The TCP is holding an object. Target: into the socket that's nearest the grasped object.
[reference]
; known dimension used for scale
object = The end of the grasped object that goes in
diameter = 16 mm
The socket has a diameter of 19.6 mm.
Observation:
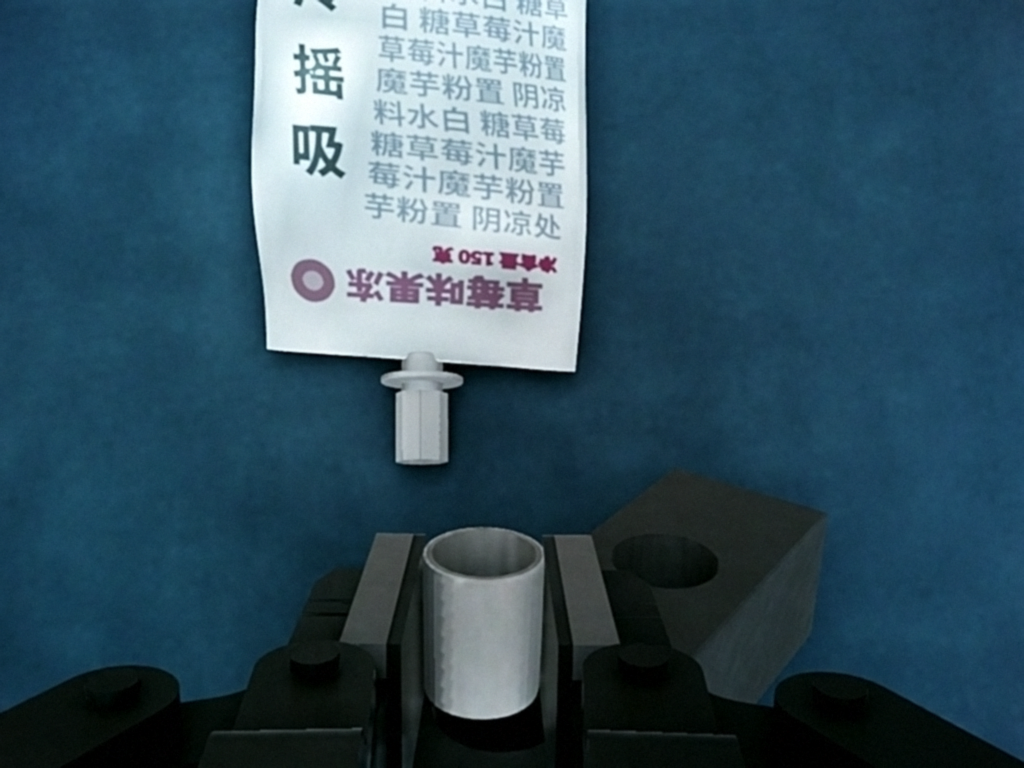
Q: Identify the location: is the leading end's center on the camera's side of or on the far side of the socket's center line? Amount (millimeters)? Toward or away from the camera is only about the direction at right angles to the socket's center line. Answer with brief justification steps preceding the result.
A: Leading end at (481, 687), socket at (499, 707)
Gap along the axis ≈ 9.6 mm
Pushed straight in, it lands at (480, 744)
Its miss has a component of 37.7 px towards the camera
Scale that way ≈ 4.49 px/mm
Offset = 37.7 / 4.49 = 8.4 mm
So: camera's side, 8.4 mm

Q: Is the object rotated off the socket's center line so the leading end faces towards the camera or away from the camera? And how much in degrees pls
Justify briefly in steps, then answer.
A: If it were straight, the object would be seen about 54° from end-on
It's seen about 57° from end-on
Its tail end leans 57 - 54 = 3° away from the camera, so its leading end points towards the camera
So: towards, 3 degrees

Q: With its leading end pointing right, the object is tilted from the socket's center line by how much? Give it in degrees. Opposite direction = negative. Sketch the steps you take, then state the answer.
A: Leading end at (481, 687)
20 mm back along its center line: (484, 555)
If it were straight, that would be at (484, 560)
The difference has a component of 0.0 px right
At about 7.62 px/mm, that's 0.0 / 7.62 = 0.0 mm
Its tail end leans asin(0.0 / 20) = 0° that way
So: 0

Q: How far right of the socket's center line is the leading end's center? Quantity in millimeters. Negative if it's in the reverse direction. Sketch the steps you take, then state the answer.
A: Leading end at (481, 687), socket at (499, 707)
Gap along the axis ≈ 9.6 mm
Pushed straight in, it lands at (480, 744)
Its miss has a component of 18.1 px left
Scale that way ≈ 6.97 px/mm
Offset = 18.1 / 6.97 = 2.6 mm
So: -2.6

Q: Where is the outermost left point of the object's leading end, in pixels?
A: (424, 686)

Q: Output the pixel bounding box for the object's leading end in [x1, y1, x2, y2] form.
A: [424, 657, 538, 720]

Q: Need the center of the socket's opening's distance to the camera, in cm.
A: 17.6 cm

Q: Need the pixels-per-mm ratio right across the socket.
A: 6.8

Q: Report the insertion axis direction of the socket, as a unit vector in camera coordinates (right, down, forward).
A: [-0.03, 0.93, 0.37]

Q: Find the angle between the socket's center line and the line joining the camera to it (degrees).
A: 53 degrees

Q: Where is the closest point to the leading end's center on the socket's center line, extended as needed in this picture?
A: (500, 652)

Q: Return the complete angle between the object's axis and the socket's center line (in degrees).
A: 4 degrees
